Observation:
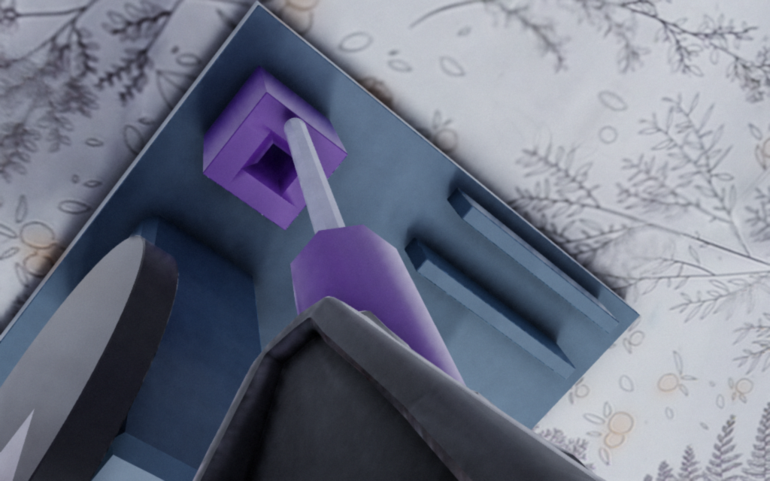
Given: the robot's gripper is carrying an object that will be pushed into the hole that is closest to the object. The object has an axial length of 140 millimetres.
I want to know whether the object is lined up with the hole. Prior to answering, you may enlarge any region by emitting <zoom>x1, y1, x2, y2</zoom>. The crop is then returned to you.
<zoom>160, 10, 380, 230</zoom>
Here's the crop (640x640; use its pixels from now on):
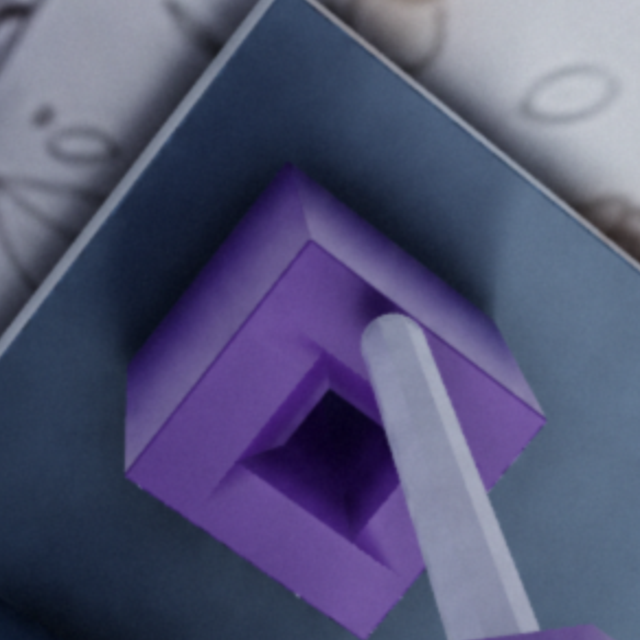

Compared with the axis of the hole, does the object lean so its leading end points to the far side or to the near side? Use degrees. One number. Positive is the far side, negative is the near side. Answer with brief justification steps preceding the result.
If it were straight, the object would be seen about 15° from end-on
It's seen about 16° from end-on
Its rear end leans 16 - 15 = 1° to the far side, so its leading end points to the near side
Final answer: -1

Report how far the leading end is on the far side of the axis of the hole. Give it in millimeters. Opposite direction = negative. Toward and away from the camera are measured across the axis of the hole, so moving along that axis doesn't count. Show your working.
Leading end at [390, 337], hole at [338, 447]
Gap along the axis ≈ 2.7 mm
Pushed straight in, it lands at [387, 329]
Its miss has a component of 99.8 px to the near side
Scale that way ≈ 11.32 px/mm
Offset = 99.8 / 11.32 = 8.8 mm
Final answer: -8.8

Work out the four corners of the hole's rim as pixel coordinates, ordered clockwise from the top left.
[326, 358], [430, 435], [350, 533], [245, 459]

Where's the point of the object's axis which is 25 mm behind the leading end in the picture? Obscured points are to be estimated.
[421, 426]

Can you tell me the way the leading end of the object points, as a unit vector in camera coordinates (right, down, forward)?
[-0.19, -0.39, 0.90]

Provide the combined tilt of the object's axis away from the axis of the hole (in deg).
1
